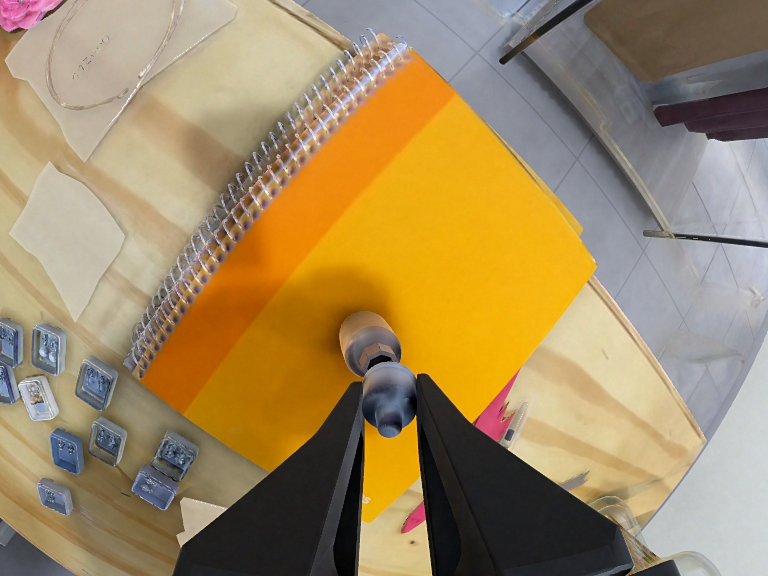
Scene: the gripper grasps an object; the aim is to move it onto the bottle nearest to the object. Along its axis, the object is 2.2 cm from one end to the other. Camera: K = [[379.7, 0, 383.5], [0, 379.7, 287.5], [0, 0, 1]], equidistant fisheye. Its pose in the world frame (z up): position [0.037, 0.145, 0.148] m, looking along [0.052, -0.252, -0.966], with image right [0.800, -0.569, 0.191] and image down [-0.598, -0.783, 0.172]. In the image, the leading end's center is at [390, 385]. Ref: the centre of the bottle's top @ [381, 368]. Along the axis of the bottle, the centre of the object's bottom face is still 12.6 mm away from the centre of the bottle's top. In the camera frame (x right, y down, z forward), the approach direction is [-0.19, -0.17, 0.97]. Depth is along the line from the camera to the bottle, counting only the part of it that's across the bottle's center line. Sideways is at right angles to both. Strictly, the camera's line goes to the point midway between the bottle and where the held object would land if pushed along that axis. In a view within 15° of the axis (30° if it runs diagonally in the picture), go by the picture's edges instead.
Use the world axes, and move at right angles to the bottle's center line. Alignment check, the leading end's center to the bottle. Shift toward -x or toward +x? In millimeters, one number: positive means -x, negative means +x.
-0.2

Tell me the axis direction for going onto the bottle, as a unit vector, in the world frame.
[0.00, 0.00, -1.00]

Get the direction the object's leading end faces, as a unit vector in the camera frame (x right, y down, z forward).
[0.01, -0.30, 0.95]

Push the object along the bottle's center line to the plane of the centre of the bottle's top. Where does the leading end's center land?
[382, 370]

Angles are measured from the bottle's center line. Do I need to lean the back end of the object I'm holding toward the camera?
Yes.

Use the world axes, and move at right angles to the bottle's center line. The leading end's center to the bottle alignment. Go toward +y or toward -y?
+y

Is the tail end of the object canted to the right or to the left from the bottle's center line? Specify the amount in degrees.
Left, 13.7°

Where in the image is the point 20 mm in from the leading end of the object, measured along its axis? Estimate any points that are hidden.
[390, 426]

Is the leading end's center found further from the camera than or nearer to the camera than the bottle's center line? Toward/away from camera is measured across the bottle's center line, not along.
Further

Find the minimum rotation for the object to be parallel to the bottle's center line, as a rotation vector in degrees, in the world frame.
[1, 14, 0]
